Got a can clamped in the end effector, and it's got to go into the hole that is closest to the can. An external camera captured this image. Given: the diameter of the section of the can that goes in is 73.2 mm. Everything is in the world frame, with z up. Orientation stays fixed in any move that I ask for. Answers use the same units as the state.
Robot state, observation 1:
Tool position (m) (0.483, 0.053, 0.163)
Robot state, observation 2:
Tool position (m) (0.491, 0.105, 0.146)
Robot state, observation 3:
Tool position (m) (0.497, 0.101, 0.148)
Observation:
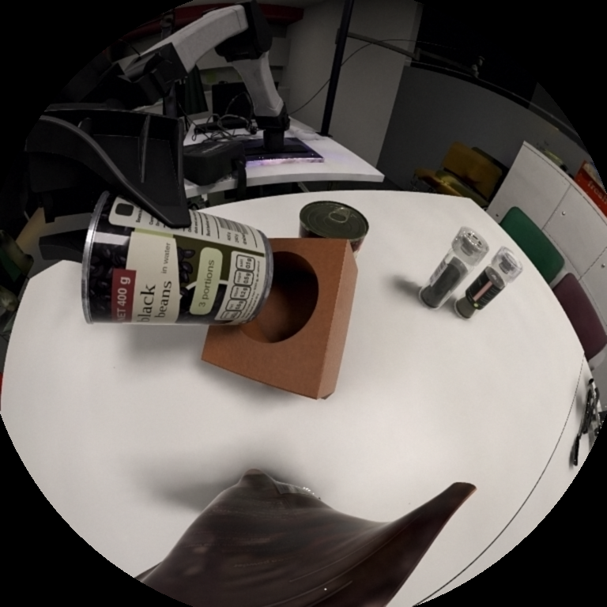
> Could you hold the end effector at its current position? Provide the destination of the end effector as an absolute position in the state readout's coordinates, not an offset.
(0.497, 0.101, 0.148)
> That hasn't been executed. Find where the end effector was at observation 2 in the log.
(0.491, 0.105, 0.146)
